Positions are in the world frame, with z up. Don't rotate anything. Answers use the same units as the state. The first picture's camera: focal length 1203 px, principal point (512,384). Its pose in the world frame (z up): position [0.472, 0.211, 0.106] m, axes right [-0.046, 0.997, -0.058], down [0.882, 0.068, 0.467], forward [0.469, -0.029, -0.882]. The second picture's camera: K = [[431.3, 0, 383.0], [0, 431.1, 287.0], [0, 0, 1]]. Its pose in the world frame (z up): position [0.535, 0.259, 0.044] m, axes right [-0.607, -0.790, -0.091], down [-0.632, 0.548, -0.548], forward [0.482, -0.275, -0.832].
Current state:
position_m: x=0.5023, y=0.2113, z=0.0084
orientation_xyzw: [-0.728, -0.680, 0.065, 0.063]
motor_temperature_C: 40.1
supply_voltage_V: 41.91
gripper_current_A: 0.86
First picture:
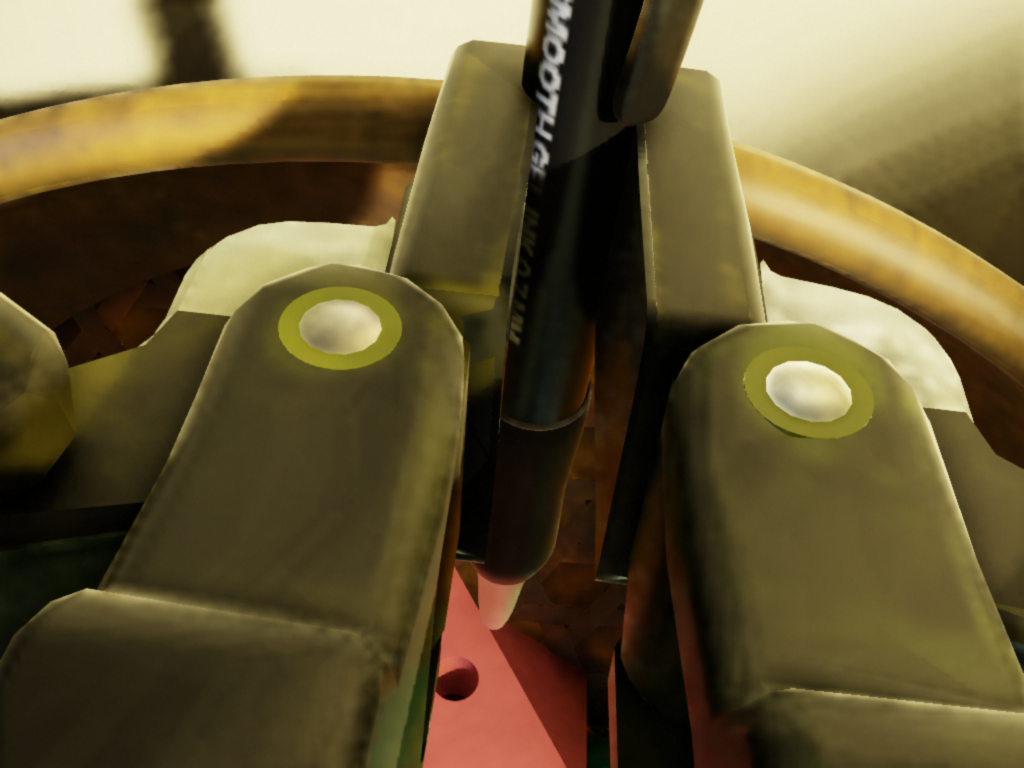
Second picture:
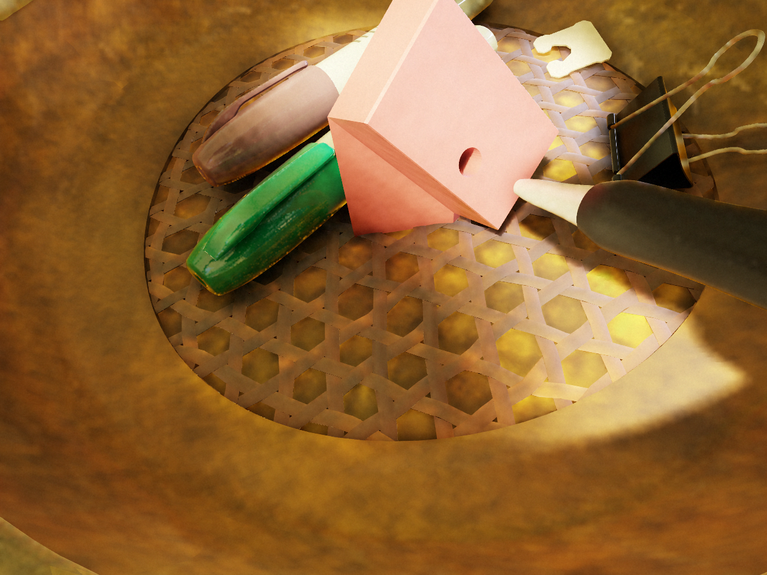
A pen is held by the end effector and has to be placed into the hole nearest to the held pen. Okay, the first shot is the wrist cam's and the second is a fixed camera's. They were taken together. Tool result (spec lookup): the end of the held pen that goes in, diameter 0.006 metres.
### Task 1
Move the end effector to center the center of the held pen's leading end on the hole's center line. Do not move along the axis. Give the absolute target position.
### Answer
x=0.5019, y=0.2068, z=0.0081
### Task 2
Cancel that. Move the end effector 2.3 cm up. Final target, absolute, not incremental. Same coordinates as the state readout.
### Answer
x=0.5023, y=0.2113, z=0.0314
